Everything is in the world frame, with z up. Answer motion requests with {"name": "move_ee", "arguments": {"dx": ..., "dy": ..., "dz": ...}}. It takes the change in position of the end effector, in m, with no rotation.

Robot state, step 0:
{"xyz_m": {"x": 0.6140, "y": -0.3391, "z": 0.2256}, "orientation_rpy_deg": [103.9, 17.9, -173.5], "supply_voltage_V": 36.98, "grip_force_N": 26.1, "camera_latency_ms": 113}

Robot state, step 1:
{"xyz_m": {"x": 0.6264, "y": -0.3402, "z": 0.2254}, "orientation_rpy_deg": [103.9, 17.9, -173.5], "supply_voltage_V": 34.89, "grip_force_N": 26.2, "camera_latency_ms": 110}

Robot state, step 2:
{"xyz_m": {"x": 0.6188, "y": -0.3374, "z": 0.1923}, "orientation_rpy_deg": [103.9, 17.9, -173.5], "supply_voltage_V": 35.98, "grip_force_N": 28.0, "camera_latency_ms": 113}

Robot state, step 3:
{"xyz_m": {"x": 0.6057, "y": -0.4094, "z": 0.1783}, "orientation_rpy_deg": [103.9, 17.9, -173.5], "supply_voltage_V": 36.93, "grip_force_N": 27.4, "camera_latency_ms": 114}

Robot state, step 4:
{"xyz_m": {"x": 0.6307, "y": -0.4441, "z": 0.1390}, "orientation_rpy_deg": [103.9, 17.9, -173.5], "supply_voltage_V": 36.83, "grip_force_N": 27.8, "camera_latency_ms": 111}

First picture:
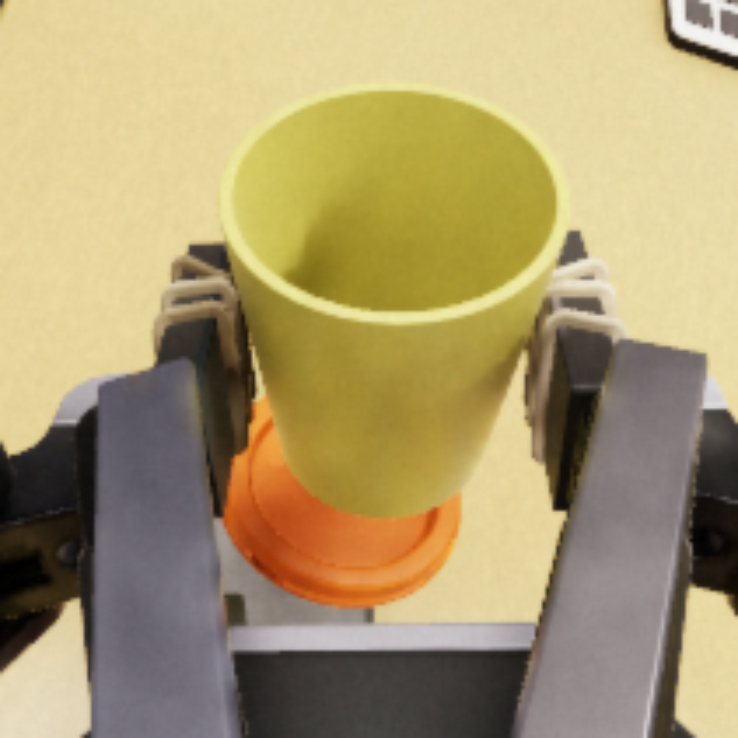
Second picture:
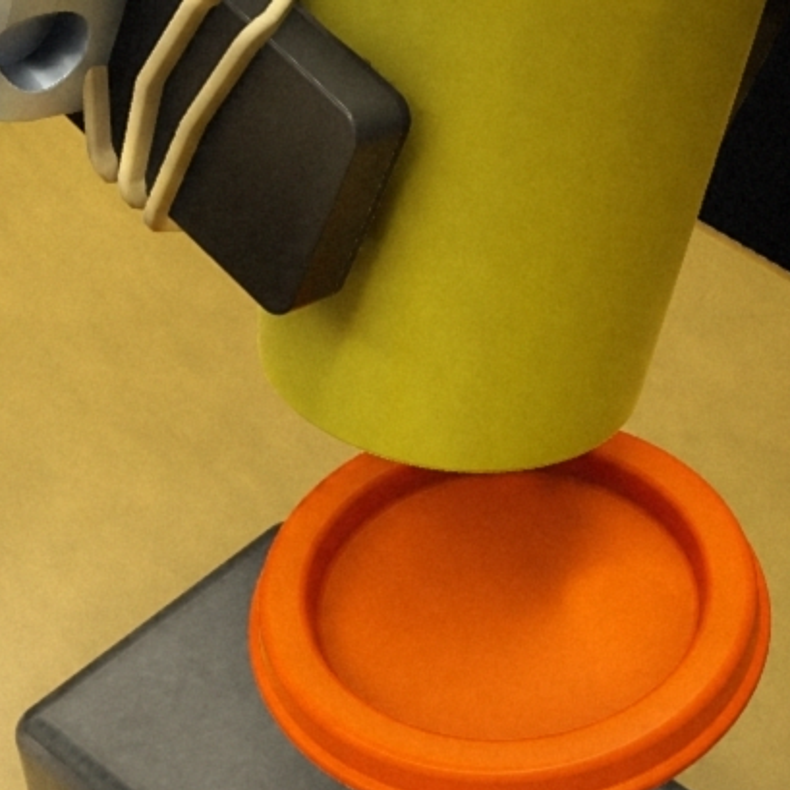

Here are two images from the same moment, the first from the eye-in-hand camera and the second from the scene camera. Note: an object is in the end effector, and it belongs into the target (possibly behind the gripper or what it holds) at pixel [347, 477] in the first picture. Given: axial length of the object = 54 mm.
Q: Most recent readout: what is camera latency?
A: 111 ms
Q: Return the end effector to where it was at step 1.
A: {"name": "move_ee", "arguments": {"dx": -0.0043, "dy": 0.1039, "dz": 0.0864}}
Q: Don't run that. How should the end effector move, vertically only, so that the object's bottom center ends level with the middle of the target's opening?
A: {"name": "move_ee", "arguments": {"dx": 0.0000, "dy": 0.0000, "dz": -0.0260}}
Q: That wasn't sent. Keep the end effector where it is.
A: {"name": "move_ee", "arguments": {"dx": 0.0000, "dy": 0.0000, "dz": 0.0000}}
